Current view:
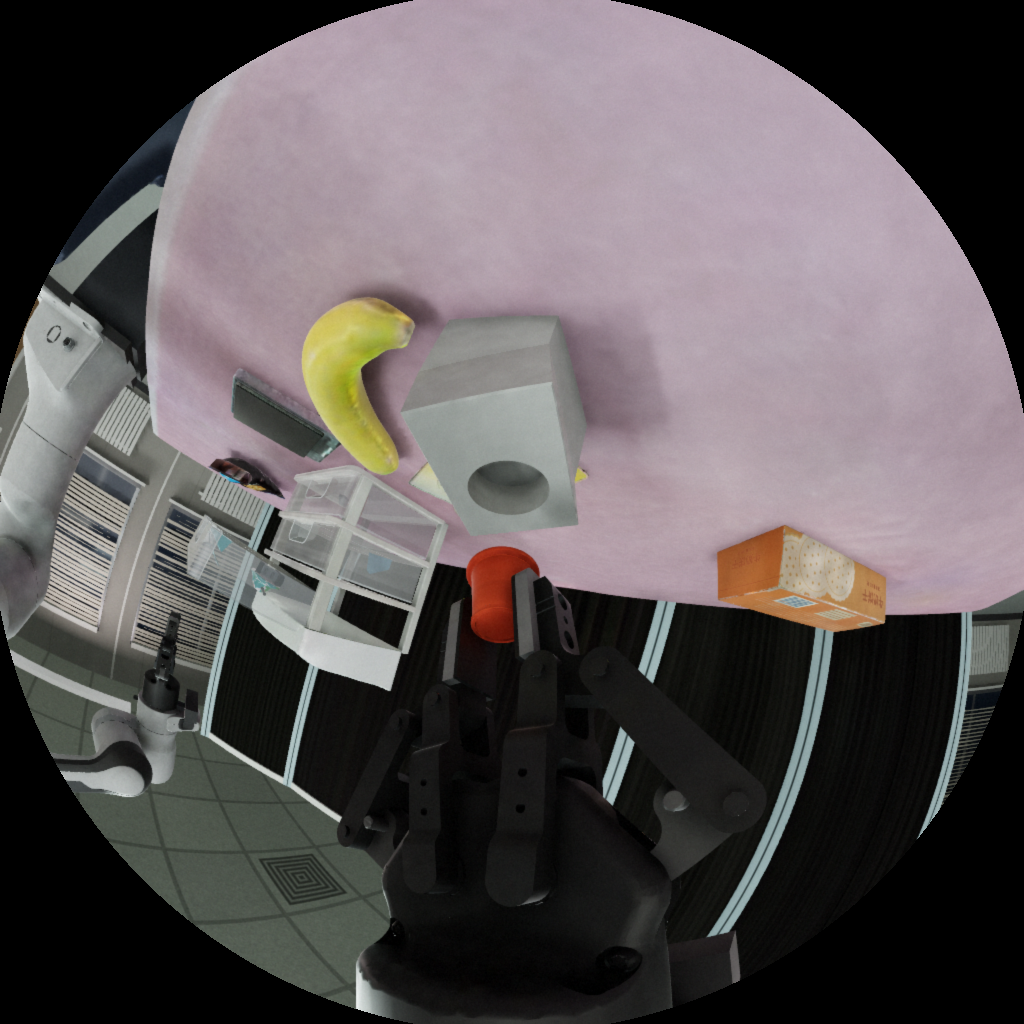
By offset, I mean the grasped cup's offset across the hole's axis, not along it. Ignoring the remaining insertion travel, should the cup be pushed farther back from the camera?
No.

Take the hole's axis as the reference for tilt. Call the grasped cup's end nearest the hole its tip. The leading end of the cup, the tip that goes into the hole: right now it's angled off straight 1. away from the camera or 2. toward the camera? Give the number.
1
